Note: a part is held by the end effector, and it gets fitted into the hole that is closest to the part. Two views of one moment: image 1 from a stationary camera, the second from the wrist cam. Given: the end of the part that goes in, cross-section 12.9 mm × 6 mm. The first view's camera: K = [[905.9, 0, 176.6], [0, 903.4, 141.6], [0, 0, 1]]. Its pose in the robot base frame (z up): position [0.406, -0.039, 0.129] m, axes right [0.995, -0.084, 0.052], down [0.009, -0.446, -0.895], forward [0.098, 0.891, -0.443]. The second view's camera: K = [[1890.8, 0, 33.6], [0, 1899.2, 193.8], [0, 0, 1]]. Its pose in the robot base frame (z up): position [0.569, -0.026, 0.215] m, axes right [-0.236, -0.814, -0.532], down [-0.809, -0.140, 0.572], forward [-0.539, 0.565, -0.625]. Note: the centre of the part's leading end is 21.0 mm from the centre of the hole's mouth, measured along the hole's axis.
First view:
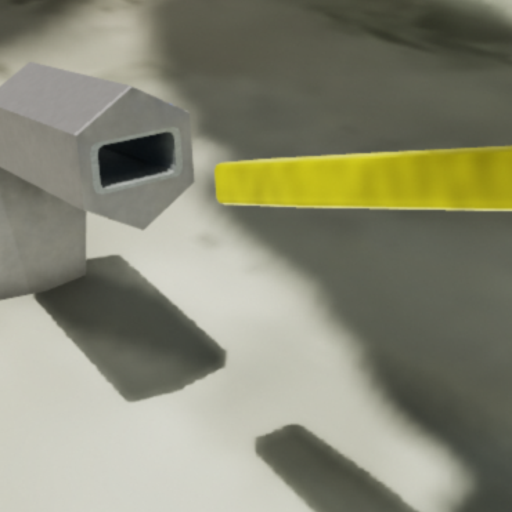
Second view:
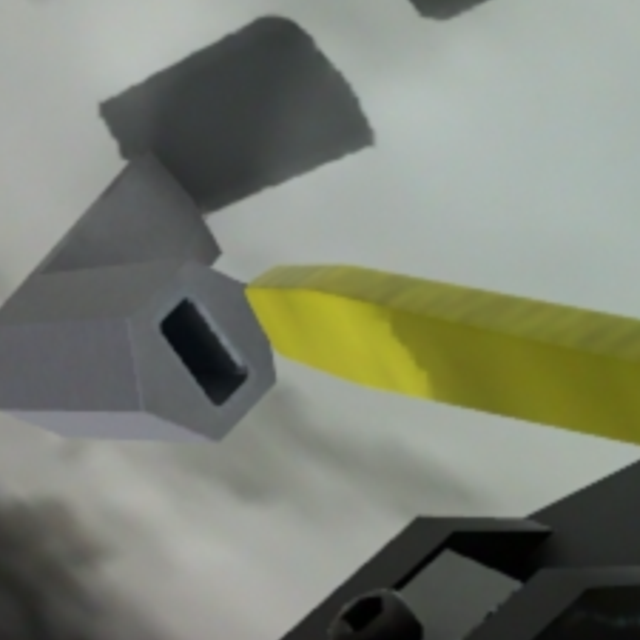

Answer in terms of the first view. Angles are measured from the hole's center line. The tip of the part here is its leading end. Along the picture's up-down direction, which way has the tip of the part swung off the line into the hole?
Downward
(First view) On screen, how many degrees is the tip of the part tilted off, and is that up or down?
11.2°, down
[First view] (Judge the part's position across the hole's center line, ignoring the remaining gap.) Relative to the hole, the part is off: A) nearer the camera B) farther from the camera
B
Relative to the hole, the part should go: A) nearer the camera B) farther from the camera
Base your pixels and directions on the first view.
A
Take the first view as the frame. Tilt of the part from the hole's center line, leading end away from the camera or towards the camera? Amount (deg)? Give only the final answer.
away, 5.4°
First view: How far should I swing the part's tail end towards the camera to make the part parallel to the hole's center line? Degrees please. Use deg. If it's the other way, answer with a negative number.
-5.4
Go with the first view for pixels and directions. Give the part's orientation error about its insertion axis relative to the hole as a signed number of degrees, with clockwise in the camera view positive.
7.3°
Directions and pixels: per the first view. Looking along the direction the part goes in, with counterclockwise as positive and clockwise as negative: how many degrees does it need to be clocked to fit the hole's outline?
7.3°
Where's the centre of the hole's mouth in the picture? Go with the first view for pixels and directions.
[138, 160]
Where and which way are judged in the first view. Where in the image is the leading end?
[240, 181]
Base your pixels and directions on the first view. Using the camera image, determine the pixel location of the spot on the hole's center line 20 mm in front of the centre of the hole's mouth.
[205, 185]
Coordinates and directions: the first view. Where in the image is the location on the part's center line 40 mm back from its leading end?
[446, 177]
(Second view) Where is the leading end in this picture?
[276, 309]
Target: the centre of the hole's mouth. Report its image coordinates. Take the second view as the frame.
[204, 350]
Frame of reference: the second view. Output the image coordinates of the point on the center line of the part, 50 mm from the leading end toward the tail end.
[499, 356]
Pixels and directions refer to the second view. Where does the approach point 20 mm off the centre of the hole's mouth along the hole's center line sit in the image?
[294, 346]
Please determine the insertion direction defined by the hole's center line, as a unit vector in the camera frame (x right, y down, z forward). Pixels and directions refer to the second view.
[-0.47, 0.09, 0.88]
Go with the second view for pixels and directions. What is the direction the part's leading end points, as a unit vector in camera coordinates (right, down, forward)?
[-0.30, -0.03, 0.95]
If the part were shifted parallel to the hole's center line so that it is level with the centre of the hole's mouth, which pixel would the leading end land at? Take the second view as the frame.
[183, 315]
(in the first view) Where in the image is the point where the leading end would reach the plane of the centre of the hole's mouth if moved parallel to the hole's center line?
[167, 155]
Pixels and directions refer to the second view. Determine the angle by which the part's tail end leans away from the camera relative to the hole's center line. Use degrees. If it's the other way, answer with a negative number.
-10.3
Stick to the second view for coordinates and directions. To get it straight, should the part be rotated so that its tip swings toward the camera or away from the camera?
Toward the camera
